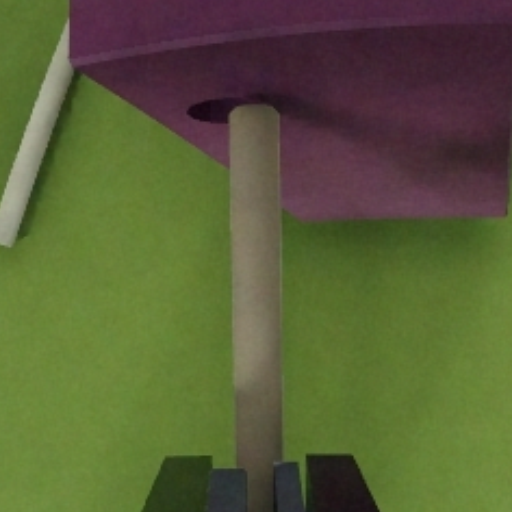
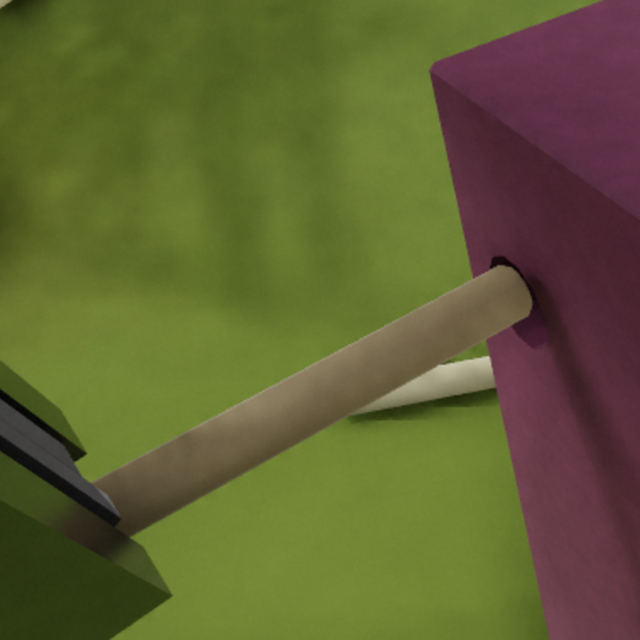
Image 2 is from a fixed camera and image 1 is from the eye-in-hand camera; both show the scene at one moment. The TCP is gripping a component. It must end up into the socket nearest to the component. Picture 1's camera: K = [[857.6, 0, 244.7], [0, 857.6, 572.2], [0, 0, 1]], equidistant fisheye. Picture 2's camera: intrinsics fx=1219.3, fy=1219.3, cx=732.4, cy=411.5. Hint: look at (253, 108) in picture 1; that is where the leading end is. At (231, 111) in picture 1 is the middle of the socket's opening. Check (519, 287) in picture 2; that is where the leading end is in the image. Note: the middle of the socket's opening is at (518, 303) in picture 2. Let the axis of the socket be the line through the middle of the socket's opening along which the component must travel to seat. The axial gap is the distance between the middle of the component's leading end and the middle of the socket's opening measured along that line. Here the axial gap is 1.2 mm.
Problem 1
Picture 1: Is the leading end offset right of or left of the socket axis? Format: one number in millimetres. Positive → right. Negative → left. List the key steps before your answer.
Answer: Leading end at (253, 108), socket at (231, 111)
Gap along the axis ≈ 1.2 mm
Pushed straight in, it lands at (253, 95)
Its miss has a component of 22.3 px right
Scale that way ≈ 11.55 px/mm
Offset = 22.3 / 11.55 = 1.9 mm
Final answer: +1.9

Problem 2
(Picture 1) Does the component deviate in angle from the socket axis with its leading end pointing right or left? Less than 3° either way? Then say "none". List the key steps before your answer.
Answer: Leading end at (253, 108)
30 mm back along its center line: (259, 452)
If it were straight, that would be at (261, 456)
The difference has a component of 1.1 px left
At about 11.67 px/mm, that's 1.1 / 11.67 = 0.1 mm
Its back end leans asin(0.1 / 30) = 0° that way
Final answer: none

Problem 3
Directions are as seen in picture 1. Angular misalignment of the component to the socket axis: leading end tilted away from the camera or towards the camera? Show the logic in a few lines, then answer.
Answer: If it were straight, the component would be seen about 73° from end-on
It's seen about 78° from end-on
Its back end leans 78 - 73 = 5° away from the camera, so its leading end points towards the camera
Final answer: towards

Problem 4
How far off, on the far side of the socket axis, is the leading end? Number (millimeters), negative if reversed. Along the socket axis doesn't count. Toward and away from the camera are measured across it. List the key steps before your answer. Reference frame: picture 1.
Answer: Picture 1: leading end at (253, 108), socket at (231, 111)
Picture 2: leading end at (519, 287), socket at (518, 303)
Let g be the gap along the axis, d the offset away from picture 1's camera, and s the offset to the right in picture 1
s ≈ 1.9 mm
In picture 1 it looks -0.2 mm out along the axis: 0.95 g + 0.3 d = -0.2
In picture 2 it looks -1.0 mm across the axis (down is positive): 0.55 d + 0.83 s = -1.0
Solving: g = 1.3 mm, d = -4.7 mm
Final answer: -4.7
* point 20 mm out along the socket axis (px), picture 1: (235, 326)
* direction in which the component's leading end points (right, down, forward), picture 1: [-0.02, -0.95, -0.32]
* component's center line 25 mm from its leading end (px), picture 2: (195, 464)
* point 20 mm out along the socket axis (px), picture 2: (275, 421)
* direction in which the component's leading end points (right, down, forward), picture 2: [0.78, -0.50, 0.38]
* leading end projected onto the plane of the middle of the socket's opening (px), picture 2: (533, 280)

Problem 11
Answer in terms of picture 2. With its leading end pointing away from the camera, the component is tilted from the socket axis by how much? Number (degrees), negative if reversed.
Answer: -4

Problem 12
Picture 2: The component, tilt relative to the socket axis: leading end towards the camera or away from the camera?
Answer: towards

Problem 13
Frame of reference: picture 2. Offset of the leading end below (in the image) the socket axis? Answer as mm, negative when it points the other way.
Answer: -1.0

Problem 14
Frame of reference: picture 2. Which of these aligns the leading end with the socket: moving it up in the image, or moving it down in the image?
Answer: down
